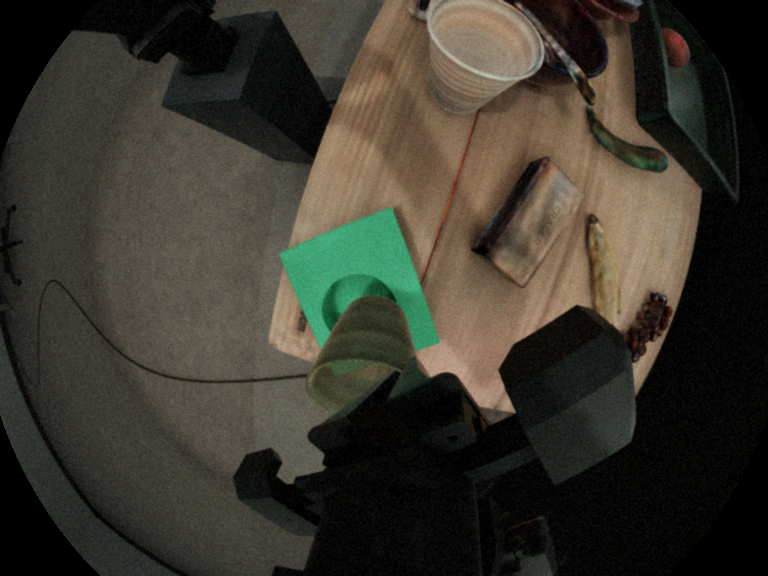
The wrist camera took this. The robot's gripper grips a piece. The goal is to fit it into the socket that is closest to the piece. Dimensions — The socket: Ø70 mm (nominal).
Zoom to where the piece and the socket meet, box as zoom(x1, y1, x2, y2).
zoom(290, 220, 490, 420)
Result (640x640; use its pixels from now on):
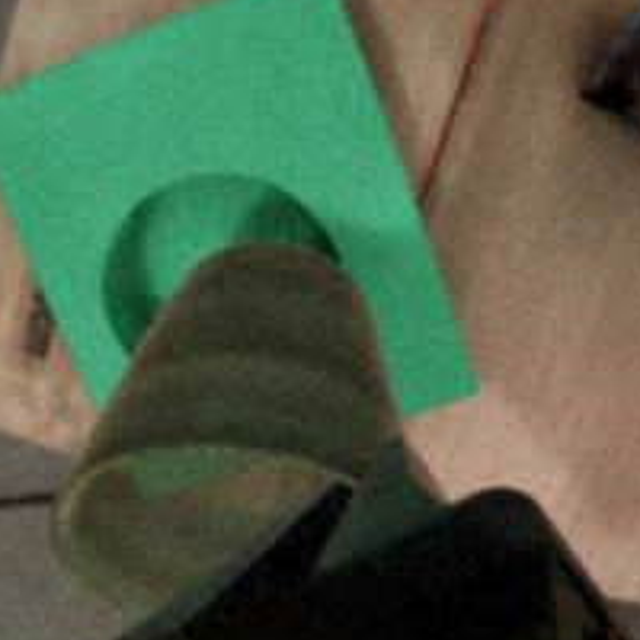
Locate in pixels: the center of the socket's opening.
x=221, y=293
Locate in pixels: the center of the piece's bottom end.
x=273, y=315
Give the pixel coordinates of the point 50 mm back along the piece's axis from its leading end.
x=252, y=455
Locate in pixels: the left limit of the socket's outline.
x=104, y=263
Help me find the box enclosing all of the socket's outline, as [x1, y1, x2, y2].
[102, 173, 343, 403]
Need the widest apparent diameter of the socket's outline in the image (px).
243 px
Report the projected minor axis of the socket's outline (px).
229 px
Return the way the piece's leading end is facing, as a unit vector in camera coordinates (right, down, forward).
[0.07, -0.57, 0.82]
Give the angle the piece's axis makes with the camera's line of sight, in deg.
42°
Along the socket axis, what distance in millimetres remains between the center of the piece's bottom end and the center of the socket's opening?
Can't tell exactly at this size: about 0 to 22 mm. A closer look would help.
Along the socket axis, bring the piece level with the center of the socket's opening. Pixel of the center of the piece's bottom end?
x=274, y=302
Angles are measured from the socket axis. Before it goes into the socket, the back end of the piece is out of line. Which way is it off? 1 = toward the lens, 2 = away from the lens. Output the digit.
2
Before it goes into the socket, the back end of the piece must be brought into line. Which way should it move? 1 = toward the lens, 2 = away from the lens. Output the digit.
1
